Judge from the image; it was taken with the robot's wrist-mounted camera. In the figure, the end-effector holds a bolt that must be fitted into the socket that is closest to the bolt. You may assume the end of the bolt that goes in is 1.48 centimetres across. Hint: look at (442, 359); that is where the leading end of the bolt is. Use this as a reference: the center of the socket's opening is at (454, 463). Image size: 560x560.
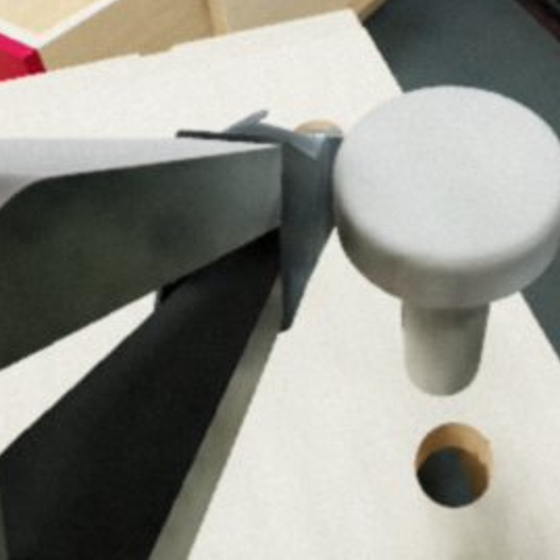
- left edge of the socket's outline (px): (415, 459)
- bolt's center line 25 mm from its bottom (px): (446, 283)
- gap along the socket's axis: 21 mm
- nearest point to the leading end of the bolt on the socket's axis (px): (461, 416)
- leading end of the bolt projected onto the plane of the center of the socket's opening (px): (437, 409)
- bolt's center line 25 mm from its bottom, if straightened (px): (449, 286)
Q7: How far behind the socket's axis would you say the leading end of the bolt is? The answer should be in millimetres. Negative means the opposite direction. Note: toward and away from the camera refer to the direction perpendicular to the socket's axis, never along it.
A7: +10
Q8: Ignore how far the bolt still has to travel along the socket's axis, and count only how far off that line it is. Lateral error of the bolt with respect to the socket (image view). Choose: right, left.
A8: Left
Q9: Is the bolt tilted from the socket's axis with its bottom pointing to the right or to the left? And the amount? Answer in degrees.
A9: 1 degree right
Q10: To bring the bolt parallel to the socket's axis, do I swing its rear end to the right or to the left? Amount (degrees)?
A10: 1 degree right
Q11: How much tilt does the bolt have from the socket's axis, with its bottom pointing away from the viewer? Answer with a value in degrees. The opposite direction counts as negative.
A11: -1
